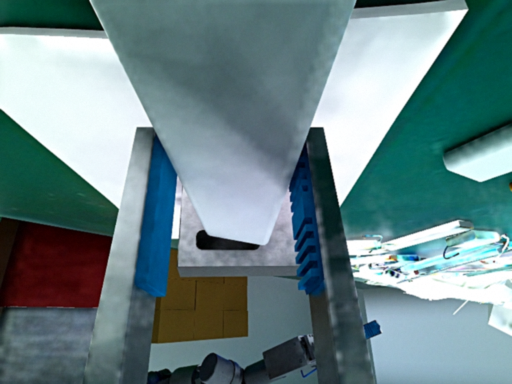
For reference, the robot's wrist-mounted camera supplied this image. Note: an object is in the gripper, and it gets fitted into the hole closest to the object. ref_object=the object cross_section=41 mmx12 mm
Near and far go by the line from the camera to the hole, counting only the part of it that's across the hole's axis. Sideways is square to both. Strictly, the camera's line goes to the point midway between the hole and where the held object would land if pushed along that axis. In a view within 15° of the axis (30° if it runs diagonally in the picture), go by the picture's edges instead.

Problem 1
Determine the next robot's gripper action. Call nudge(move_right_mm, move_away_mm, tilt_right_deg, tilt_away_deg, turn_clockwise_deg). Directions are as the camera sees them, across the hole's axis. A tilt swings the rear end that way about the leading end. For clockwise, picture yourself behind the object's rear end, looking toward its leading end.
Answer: nudge(-3.3, -5.2, 7, 5, -12)
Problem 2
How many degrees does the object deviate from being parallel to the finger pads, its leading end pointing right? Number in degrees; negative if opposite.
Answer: 0
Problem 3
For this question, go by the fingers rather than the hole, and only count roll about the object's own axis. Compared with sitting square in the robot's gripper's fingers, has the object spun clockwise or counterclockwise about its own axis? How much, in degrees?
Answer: 12 degrees clockwise
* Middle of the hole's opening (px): (228, 240)
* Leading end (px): (237, 231)
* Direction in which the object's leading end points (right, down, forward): [-0.04, 0.35, 0.93]
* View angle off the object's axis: 14 degrees
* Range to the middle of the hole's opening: 20.4 cm
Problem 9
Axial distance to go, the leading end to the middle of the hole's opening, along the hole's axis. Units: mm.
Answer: Unclear from nearly end-on: probably 0 to 17 mm. A side view would settle it.
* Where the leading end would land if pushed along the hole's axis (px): (236, 234)
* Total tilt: 9 degrees
